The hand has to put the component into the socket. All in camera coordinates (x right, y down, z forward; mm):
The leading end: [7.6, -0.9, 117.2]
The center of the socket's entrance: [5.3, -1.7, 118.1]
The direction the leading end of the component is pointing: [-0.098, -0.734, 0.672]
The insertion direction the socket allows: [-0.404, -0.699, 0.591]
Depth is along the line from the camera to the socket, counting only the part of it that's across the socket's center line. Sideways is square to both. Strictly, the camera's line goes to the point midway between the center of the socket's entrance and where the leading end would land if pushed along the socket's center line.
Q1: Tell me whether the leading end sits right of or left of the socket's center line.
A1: Right
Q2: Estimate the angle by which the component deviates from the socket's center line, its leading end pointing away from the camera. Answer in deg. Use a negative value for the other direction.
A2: 9
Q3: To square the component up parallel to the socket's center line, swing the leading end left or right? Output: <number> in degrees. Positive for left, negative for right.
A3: 16
